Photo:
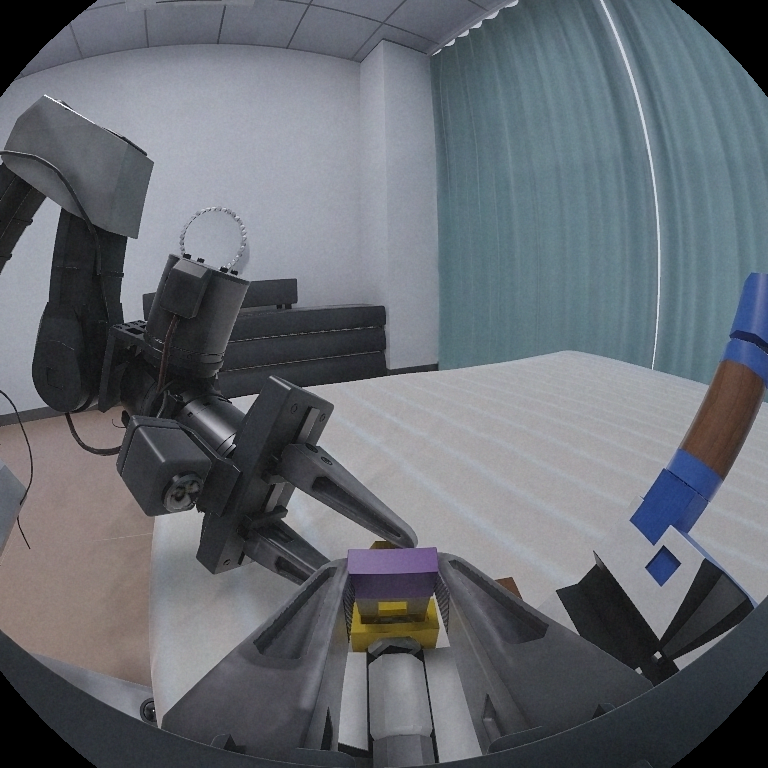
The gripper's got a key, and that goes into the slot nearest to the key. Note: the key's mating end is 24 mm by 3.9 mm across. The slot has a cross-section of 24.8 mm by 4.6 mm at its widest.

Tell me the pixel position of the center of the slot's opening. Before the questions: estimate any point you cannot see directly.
(393, 616)
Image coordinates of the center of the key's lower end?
(392, 612)
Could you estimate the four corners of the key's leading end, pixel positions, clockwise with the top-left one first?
(361, 609), (423, 607), (423, 614), (361, 615)
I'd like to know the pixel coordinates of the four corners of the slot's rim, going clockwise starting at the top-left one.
(360, 610), (426, 607), (428, 620), (360, 624)
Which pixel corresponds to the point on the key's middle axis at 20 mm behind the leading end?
(392, 592)
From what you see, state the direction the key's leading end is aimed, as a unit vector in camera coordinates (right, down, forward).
[0.02, 0.86, 0.52]
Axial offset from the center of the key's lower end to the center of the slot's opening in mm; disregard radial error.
2.4 mm
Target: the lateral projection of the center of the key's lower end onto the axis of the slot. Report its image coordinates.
(393, 612)
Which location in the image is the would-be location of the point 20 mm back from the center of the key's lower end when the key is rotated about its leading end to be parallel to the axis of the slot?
(393, 579)
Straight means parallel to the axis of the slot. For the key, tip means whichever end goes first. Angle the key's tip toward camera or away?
toward
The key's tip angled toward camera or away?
away
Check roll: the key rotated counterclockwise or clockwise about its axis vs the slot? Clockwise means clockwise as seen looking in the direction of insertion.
Clockwise
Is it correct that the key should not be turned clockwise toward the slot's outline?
Yes
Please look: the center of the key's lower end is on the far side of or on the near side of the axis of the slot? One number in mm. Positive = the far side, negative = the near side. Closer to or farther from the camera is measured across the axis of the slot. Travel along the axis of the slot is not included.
0.3
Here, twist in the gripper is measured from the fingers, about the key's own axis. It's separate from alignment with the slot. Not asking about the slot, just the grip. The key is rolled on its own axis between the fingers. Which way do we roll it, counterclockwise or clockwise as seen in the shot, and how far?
Counterclockwise, 2°
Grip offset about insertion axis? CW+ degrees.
+2°
